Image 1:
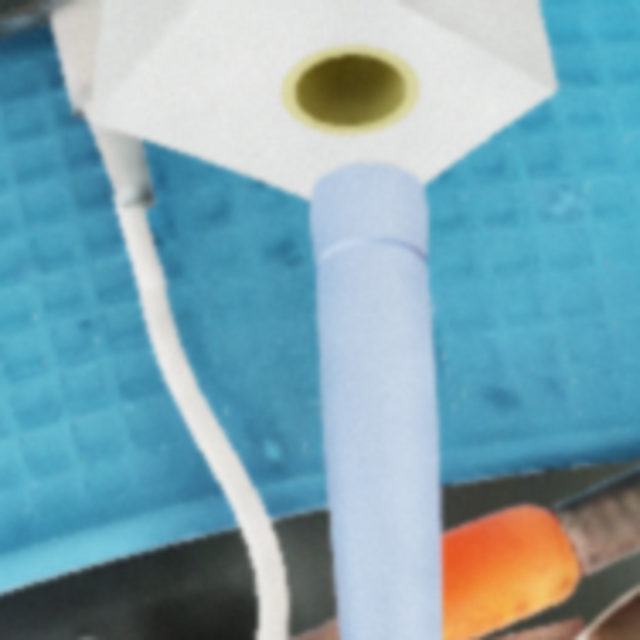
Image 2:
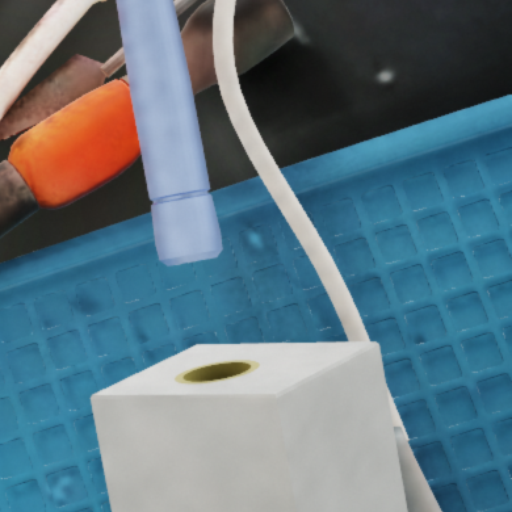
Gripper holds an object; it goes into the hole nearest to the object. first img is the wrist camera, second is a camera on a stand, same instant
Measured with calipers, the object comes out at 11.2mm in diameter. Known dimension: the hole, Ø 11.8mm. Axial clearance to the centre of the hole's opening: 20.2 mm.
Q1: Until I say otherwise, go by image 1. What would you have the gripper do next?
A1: Tilt the object's back end 11 deg closer to the camera, pivoting on its leading end. Move the object 1.0 mm left and 3.2 mm farther from the camera. Then slide it straight in.
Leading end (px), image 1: (366, 183)
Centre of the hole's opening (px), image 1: (350, 91)
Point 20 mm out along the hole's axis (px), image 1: (357, 203)
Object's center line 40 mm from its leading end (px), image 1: (386, 527)
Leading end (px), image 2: (192, 261)
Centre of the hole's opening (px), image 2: (217, 371)
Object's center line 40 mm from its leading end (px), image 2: (149, 28)
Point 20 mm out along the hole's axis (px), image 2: (196, 258)
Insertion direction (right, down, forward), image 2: [0.18, 0.97, 0.17]
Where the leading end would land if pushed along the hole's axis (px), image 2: (213, 376)
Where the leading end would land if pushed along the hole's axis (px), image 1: (358, 70)
